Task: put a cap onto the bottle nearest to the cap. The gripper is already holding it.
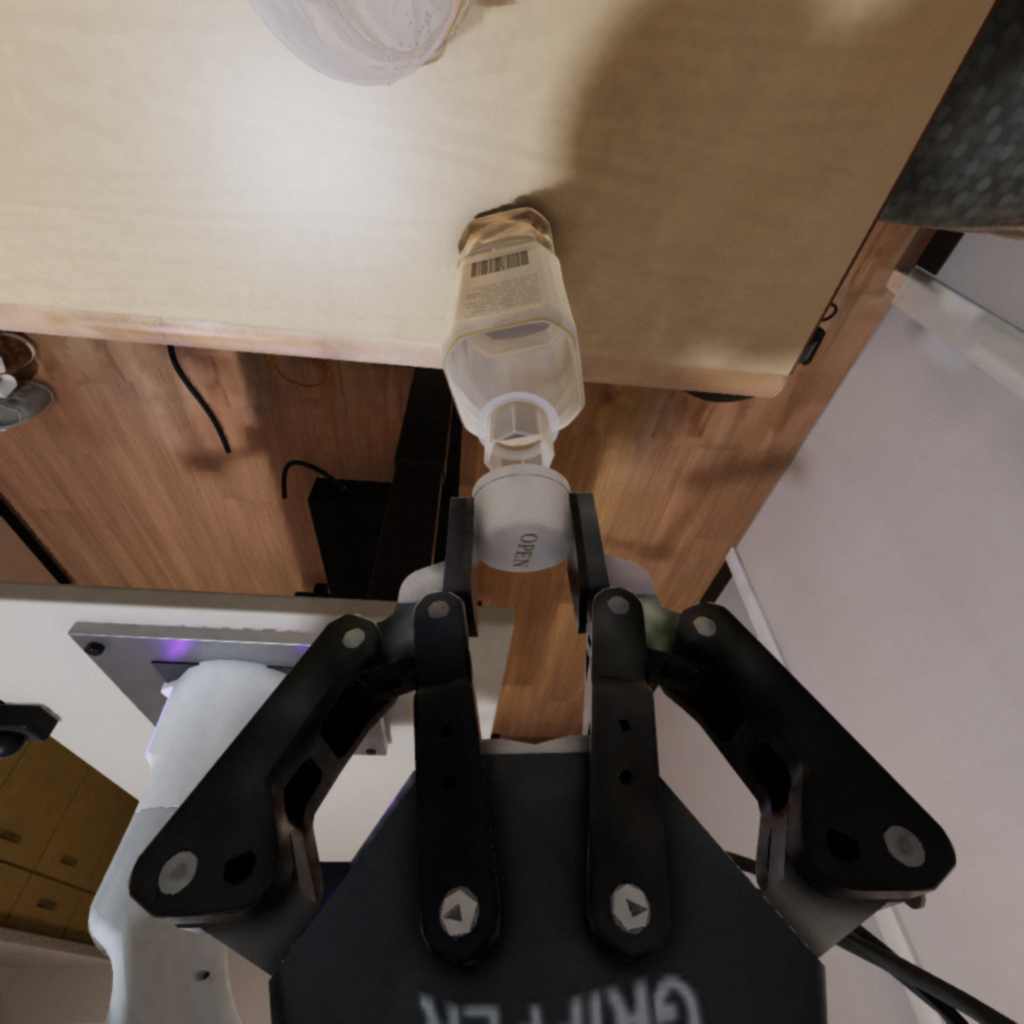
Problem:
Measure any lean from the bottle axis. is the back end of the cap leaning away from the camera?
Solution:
yes
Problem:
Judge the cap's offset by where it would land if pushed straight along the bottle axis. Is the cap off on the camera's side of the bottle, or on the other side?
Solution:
the camera's side
